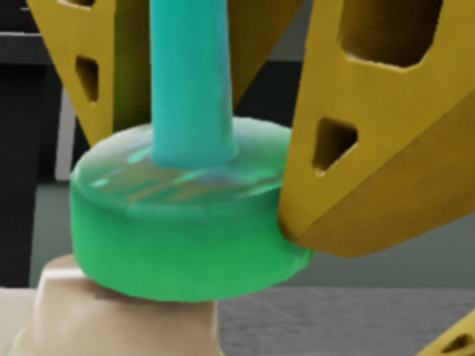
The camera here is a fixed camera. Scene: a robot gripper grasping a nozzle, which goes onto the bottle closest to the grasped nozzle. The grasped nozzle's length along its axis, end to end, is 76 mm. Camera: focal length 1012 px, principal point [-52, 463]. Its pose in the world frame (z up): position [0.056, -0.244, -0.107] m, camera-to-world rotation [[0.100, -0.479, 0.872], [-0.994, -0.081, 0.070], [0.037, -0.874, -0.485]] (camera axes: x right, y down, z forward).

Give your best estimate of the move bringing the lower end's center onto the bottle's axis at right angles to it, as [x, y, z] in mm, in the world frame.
[2.2, 7.7, 0.0]
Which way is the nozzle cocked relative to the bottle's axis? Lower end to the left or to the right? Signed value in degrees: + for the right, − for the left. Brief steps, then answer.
Lower end at [192, 246]
20 mm back along its center line: [193, 96]
If it were straight, that would be at [217, 89]
The difference has a component of 22.6 px to the left
At about 8.28 px/mm, that's 22.6 / 8.28 = 2.7 mm
Its tail end leans asin(2.7 / 20) = 8° that way, so its lower end points to the right
Answer: 8
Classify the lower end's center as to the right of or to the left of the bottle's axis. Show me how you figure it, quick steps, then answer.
Lower end at [192, 246], bottle at [128, 277]
Gap along the axis ≈ 5.5 mm
Pushed straight on, it lands at [186, 286]
Its miss has a component of 58.4 px to the right
Scale that way ≈ 7.36 px/mm
Offset = 58.4 / 7.36 = 7.9 mm
Answer: Right
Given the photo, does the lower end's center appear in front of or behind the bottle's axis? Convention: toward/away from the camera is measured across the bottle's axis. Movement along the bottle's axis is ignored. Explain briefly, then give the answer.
Lower end at [192, 246], bottle at [128, 277]
Gap along the axis ≈ 5.5 mm
Pushed straight on, it lands at [186, 286]
Its miss has a component of 2.9 px toward the viewer
Scale that way ≈ 2.28 px/mm
Offset = 2.9 / 2.28 = 1.3 mm
Answer: In front
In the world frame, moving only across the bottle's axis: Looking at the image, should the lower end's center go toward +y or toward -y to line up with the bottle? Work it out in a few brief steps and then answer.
Move to the right ≈ -7.9 mm, along [-0.12, -0.99, 0.00]
Move away from the viewer ≈ 1.3 mm, along [0.99, -0.12, 0.00]
y: -7.9 × -0.99 + 1.3 × -0.12 = 7.7 mm
Answer: +y
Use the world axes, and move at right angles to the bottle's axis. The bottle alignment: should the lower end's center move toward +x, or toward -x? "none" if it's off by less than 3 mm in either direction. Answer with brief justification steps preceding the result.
Move to the right ≈ -7.9 mm, along [-0.12, -0.99, 0.00]
Move away from the viewer ≈ 1.3 mm, along [0.99, -0.12, 0.00]
x: -7.9 × -0.12 + 1.3 × 0.99 = 2.2 mm
Answer: none
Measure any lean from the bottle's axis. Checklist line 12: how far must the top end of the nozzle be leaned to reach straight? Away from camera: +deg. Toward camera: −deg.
11°
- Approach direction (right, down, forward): [-0.04, 0.87, 0.48]
